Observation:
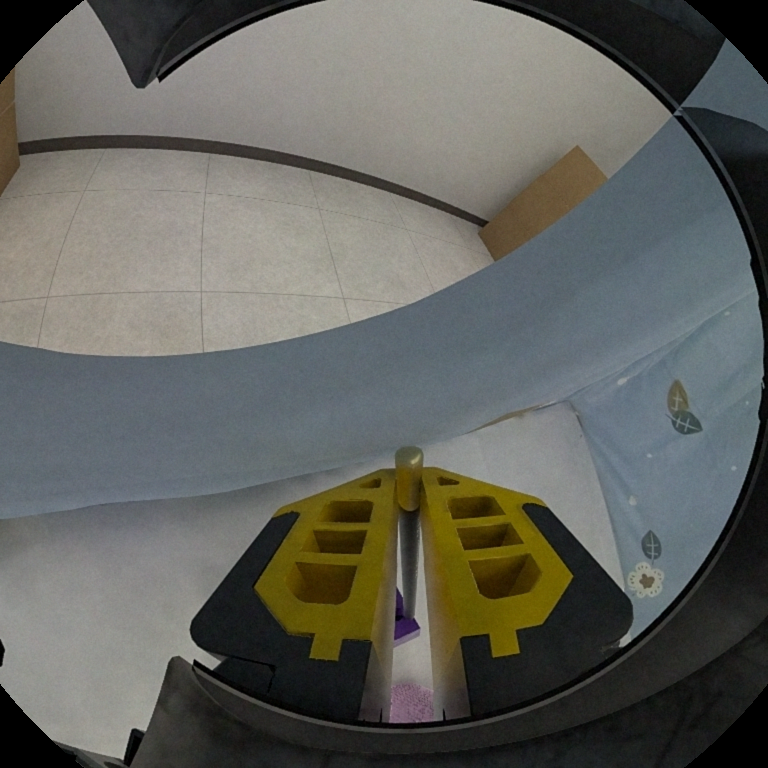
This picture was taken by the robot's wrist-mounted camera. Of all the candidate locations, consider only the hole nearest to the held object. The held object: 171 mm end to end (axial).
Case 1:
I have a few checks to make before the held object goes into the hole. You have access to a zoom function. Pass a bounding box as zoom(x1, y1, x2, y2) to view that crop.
zoom(370, 560, 470, 660)
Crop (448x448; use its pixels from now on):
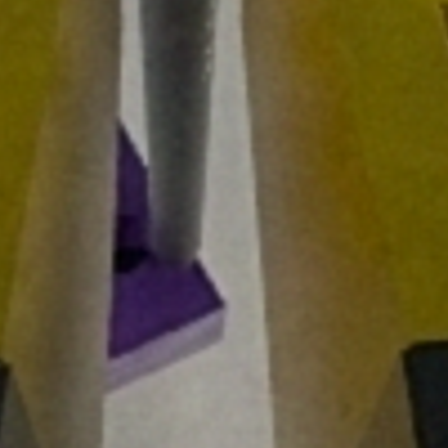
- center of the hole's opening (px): (120, 242)
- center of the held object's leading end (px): (176, 246)
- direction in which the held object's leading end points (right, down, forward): [0.06, 0.79, 0.61]
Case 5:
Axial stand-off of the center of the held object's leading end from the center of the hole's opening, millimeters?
Hard to tell from nearly end-on: roughly 0 to 26 mm. A side view would help.
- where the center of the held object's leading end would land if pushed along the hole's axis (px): (177, 251)
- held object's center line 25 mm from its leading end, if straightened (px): (175, 211)
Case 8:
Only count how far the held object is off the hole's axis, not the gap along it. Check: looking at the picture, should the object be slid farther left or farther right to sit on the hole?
Farther left
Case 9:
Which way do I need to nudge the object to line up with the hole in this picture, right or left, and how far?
Left, 8.4 mm
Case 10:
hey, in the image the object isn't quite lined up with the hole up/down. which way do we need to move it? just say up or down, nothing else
up
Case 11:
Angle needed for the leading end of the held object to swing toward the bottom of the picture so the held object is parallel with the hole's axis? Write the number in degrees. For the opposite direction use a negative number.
-1
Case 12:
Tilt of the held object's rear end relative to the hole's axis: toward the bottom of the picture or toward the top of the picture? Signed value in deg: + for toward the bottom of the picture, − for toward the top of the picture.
-1
